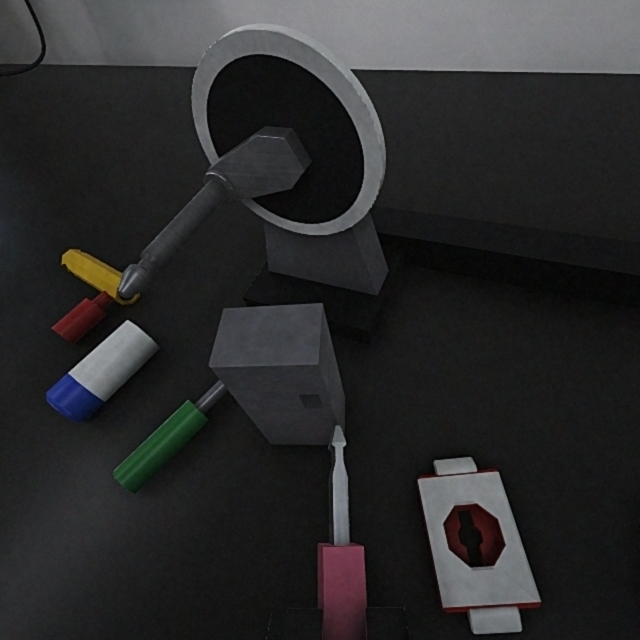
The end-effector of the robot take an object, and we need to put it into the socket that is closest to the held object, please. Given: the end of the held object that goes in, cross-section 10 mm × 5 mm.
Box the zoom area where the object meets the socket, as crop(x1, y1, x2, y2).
crop(230, 330, 450, 550)
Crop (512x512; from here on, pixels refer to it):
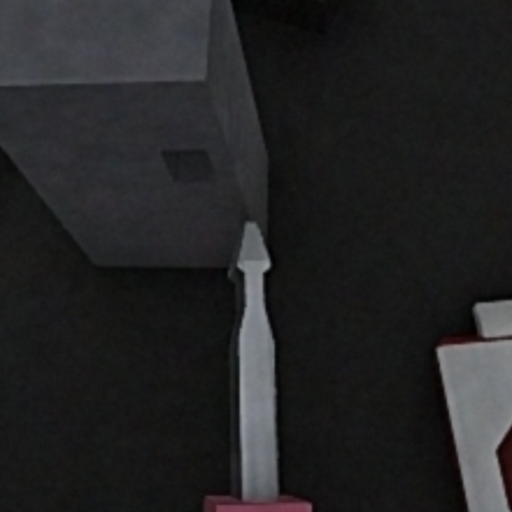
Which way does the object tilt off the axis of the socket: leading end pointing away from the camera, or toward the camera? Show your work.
If it were straight, the object would be seen about 70° from end-on
It's seen about 78° from end-on
Its back end leans 78 - 70 = 8° away from the camera, so its leading end points toward the camera
Answer: toward
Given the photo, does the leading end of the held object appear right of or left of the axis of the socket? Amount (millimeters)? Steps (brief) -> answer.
Leading end at [247, 226], socket at [189, 166]
Gap along the axis ≈ 9.4 mm
Pushed straight in, it lands at [249, 168]
Its miss has a component of 59.9 px right
Scale that way ≈ 6.32 px/mm
Offset = 59.9 / 6.32 = 9.5 mm
Answer: right, 9.5 mm
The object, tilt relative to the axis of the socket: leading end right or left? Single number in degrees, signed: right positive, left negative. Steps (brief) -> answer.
Leading end at [247, 226]
30 mm back along its center line: [253, 452]
If it were straight, that would be at [240, 450]
The difference has a component of 14.2 px right
At about 7.55 px/mm, that's 14.2 / 7.55 = 1.9 mm
Its back end leans asin(1.9 / 30) = 4° that way, so its leading end points left
Answer: -4
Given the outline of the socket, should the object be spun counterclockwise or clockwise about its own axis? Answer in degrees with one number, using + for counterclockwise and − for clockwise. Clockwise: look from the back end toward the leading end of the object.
15
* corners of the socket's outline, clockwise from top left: [159, 150], [206, 149], [218, 182], [174, 182]
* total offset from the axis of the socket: 9.5 mm
